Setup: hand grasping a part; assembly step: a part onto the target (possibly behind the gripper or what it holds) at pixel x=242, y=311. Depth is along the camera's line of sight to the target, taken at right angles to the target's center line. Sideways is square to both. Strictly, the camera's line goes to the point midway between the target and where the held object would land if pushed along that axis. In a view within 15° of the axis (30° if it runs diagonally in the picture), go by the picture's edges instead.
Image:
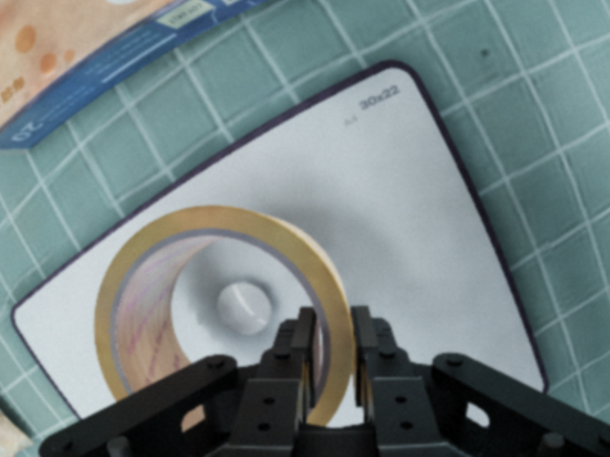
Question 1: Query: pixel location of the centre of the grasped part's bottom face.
(245, 315)
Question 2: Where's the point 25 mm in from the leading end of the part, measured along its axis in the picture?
(233, 327)
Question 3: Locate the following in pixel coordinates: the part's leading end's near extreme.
(296, 227)
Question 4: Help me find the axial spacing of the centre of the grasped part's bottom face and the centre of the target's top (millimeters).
18
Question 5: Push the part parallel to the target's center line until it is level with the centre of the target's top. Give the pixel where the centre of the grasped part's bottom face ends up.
(253, 301)
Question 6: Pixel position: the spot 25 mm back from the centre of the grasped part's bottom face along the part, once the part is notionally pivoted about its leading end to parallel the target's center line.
(233, 339)
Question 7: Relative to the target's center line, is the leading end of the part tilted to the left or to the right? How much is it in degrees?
5° right
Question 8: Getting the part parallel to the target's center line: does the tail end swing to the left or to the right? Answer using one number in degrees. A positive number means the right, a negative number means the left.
5
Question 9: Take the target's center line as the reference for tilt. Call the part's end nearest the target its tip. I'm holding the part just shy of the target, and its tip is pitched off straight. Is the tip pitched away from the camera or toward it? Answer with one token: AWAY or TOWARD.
AWAY
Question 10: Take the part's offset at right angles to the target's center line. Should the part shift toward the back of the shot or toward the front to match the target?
Toward the back
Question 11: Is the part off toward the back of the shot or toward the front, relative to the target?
Toward the front
